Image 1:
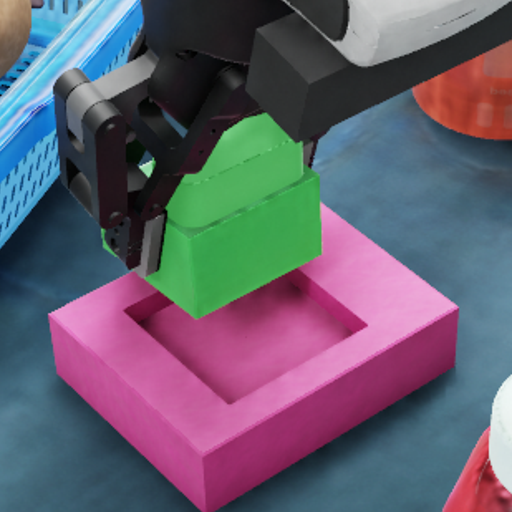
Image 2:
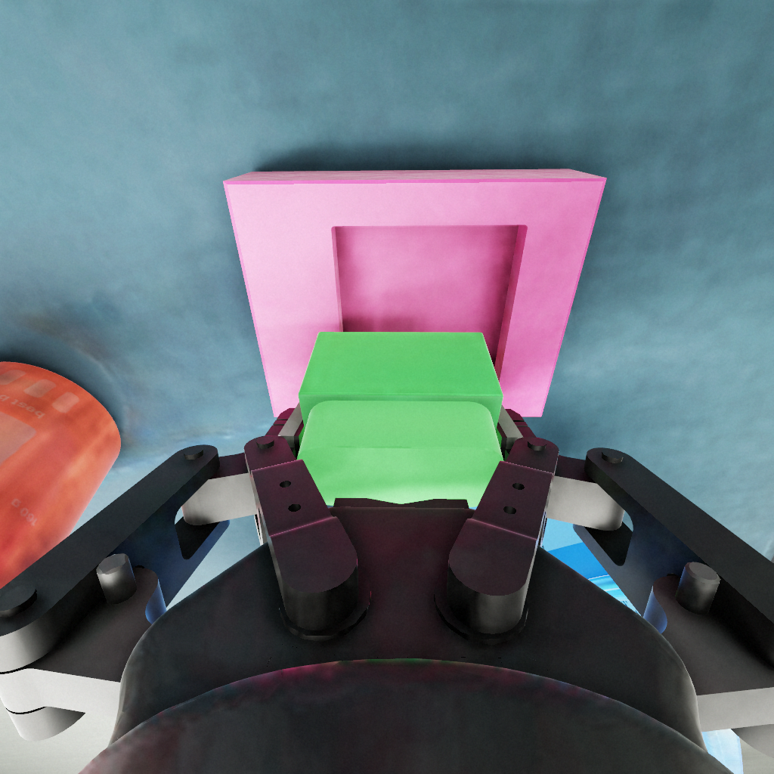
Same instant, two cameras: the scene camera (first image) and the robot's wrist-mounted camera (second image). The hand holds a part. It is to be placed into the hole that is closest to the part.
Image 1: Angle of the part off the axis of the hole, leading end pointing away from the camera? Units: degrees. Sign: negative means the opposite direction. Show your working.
If it were straight, the part would be seen about 50° from end-on
It's seen about 54° from end-on
Its back end leans 54 - 50 = 4° farther from the camera, so its leading end points closer to the camera
=> -4
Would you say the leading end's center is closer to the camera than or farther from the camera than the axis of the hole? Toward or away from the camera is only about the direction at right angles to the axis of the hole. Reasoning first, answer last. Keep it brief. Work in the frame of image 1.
Image 1: leading end at (212, 250), hole at (245, 317)
Image 2: leading end at (399, 395), hole at (424, 316)
Let g be the gap along the axis, d the offset away from image 1's camera, and s the offset to the right in image 1
s ≈ -11.3 mm
In image 1 it looks 27.1 mm out along the axis: 0.74 g + 0.67 d + 0.01 s = 27.1
In image 2 it looks -16.4 mm across the axis (right is positive): -0.74 d - 0.67 s = -16.4
Solving: g = 7.4 mm, d = 32.4 mm
=> Farther
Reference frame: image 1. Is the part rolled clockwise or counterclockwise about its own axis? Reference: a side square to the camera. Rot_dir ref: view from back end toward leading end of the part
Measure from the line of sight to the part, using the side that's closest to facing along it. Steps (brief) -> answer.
Across its leading end, its midline runs from (148, 282) to (274, 219)
Square to the camera, that would run from (133, 256) to (291, 244)
So it's rolled about 34° counterclockwise
=> Counterclockwise
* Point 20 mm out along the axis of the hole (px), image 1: (243, 278)
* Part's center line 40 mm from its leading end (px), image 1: (205, 164)
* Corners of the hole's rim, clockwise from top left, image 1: (121, 310), (259, 238), (369, 325), (229, 405)
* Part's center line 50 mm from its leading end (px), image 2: (399, 493)
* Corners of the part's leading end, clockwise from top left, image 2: (317, 331), (483, 332), (464, 447), (333, 445)
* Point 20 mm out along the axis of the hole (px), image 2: (428, 340)
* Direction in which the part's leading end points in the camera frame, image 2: [0.03, -0.61, 0.79]
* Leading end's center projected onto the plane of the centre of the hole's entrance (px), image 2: (399, 386)
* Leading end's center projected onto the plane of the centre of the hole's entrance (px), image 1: (213, 264)
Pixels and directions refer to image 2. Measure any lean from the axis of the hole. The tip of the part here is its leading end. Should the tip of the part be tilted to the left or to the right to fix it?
The tip should be tilted to the left.
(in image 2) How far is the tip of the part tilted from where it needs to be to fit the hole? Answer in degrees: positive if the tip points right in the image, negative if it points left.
+2°
